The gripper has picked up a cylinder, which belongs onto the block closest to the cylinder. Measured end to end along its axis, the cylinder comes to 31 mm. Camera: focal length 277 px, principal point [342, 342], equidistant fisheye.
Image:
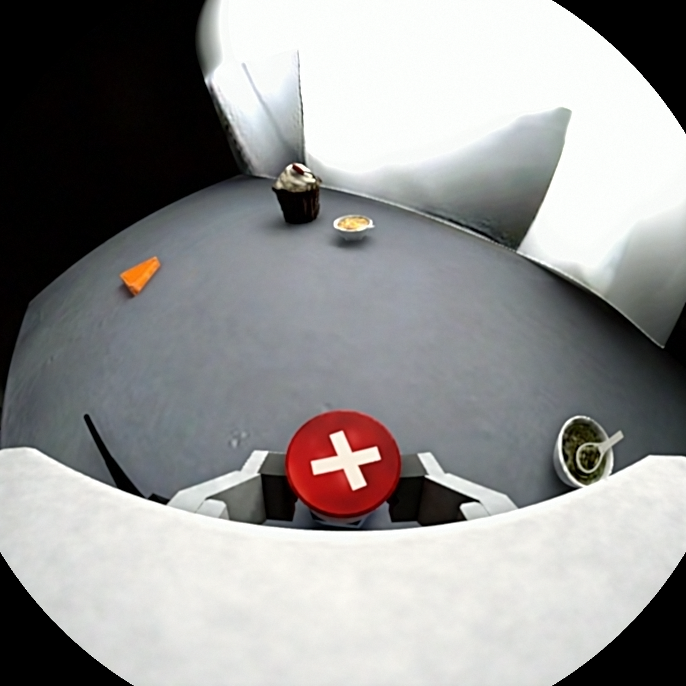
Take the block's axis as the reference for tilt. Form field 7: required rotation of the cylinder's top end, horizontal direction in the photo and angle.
Left, 5°
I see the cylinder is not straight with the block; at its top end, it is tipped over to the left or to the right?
It is tipped to the right.
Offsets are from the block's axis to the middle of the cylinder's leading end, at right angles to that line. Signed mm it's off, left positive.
-1 mm
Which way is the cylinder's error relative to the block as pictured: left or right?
Right
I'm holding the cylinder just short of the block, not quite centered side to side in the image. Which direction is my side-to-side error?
Rightward.
